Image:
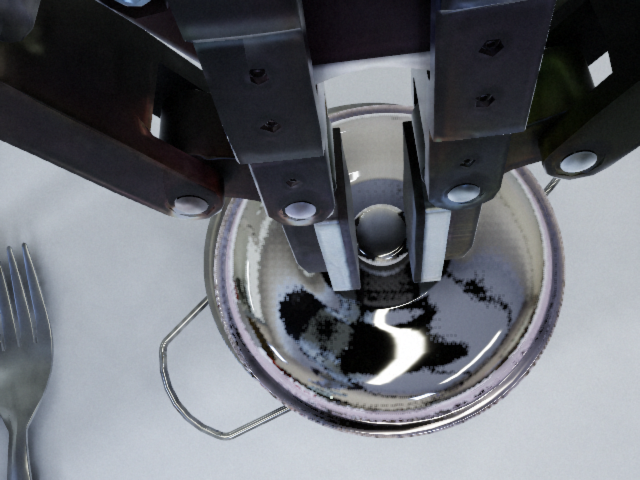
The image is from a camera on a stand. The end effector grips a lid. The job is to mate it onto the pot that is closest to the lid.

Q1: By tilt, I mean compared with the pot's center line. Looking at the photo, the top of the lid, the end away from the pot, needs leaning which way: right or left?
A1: right

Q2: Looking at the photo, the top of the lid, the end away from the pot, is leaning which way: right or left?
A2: left

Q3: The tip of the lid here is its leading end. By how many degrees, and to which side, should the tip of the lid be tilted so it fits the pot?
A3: 2.4° to the left

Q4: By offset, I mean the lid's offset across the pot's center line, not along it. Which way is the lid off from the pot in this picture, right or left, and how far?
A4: Right, 3.9 mm

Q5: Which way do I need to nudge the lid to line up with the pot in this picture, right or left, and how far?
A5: Left, 3.9 mm

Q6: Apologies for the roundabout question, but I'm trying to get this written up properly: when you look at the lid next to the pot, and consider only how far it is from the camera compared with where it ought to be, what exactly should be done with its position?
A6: Move it farther from the camera

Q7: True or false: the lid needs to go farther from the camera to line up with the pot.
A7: True

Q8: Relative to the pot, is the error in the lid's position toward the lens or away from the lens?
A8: Toward the lens
